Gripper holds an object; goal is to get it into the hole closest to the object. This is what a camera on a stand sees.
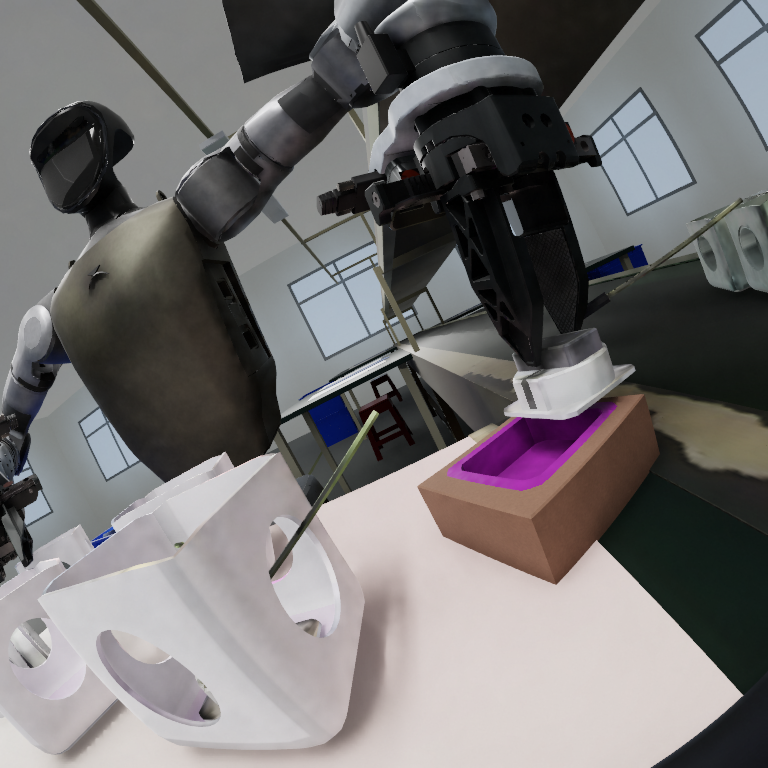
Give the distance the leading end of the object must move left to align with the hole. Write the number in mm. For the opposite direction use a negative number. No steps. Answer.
23.7
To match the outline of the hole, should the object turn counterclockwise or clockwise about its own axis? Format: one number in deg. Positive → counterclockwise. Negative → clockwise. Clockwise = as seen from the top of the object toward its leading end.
6
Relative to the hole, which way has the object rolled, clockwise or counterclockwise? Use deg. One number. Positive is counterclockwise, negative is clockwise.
-6
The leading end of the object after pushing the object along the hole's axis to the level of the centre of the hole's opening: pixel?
(575, 407)
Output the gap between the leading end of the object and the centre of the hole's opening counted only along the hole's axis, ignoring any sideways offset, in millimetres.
6.3 mm
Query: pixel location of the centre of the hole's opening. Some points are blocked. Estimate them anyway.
(530, 440)
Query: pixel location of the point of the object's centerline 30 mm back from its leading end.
(549, 332)
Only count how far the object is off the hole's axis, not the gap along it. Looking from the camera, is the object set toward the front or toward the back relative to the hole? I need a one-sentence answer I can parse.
It is set toward the back.
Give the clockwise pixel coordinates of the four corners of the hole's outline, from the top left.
(454, 469), (529, 412), (607, 407), (532, 482)
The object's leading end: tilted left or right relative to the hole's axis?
left
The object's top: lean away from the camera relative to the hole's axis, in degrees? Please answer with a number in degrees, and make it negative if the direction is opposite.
1
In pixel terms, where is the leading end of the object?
(570, 395)
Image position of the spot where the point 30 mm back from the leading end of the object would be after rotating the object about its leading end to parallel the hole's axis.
(546, 333)
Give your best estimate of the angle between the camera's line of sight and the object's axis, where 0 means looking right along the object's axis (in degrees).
73°
